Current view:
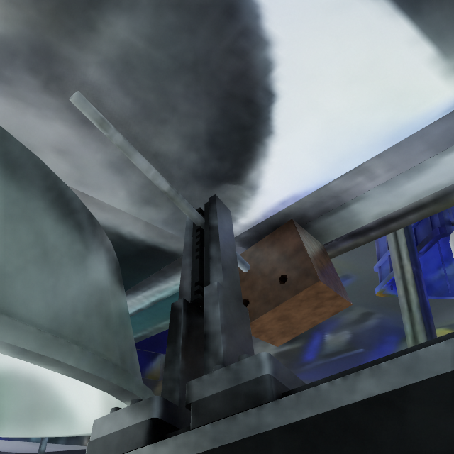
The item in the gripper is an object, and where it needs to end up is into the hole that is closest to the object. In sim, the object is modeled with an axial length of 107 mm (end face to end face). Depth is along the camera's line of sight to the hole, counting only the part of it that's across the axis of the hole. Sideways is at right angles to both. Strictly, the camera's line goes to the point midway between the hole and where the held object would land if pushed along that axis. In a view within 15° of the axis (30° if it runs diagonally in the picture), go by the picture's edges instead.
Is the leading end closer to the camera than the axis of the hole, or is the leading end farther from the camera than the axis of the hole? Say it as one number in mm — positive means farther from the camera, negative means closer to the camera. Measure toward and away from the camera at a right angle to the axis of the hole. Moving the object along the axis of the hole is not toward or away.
4.9
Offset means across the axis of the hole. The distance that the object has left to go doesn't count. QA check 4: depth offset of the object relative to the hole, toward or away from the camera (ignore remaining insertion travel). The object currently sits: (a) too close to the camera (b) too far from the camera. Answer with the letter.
b
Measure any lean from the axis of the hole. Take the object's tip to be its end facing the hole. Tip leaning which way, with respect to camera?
Toward the camera.
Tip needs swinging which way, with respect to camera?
Away from the camera.
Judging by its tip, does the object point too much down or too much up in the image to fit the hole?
down
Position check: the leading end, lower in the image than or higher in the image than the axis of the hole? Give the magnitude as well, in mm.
5.0 mm lower
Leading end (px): (246, 268)
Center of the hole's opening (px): (283, 279)
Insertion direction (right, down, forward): [0.62, 0.42, 0.66]
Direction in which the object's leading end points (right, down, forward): [0.57, 0.60, 0.56]
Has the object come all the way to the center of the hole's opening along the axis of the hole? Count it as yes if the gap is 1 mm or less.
No
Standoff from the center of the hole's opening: 21.9 mm
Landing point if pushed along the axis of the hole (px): (271, 283)
